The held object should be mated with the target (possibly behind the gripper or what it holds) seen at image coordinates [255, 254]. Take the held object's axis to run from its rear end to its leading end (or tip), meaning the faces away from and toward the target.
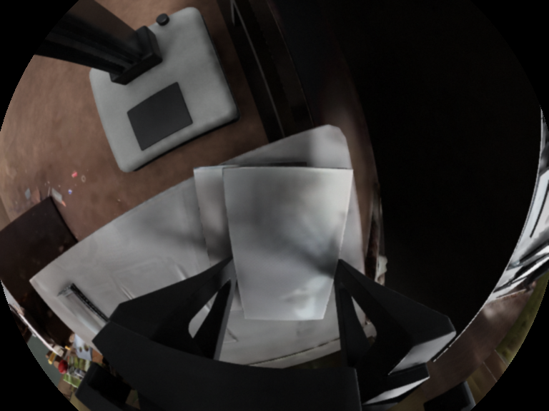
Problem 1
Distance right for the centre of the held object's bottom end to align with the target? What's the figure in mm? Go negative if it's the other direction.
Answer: -17

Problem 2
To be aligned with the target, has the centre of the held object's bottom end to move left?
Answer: yes

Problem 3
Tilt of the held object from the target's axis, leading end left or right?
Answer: right

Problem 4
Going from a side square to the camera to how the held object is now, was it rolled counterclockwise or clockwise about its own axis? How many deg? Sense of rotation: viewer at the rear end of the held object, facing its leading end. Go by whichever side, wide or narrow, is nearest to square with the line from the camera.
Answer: clockwise, 2°
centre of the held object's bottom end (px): [286, 264]
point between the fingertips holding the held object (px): [286, 266]
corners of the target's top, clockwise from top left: [192, 167], [307, 161], [297, 304], [222, 311]
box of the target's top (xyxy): [192, 161, 307, 311]
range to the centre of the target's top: 12.5 cm
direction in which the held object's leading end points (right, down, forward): [0.03, -0.41, 0.91]
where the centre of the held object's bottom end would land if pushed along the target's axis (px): [282, 251]
